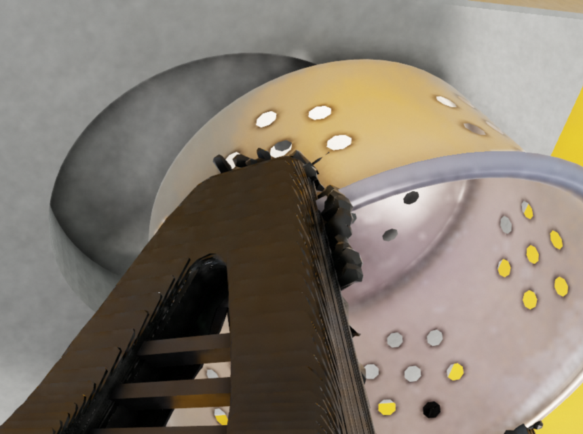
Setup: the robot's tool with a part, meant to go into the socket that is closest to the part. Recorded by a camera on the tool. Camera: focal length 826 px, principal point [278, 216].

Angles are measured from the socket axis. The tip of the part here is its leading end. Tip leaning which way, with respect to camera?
Toward the camera.
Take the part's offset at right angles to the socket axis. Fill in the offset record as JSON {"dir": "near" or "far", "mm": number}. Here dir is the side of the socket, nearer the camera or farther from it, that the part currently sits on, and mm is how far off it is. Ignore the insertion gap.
{"dir": "near", "mm": 0.8}
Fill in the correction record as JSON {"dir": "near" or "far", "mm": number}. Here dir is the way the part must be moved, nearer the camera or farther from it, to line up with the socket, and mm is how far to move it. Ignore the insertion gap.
{"dir": "far", "mm": 0.8}
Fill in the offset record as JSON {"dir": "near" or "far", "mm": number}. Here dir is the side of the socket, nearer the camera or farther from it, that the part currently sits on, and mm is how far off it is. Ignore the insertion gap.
{"dir": "near", "mm": 0.8}
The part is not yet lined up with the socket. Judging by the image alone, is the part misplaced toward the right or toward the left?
Toward the right
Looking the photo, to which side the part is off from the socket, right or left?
Right
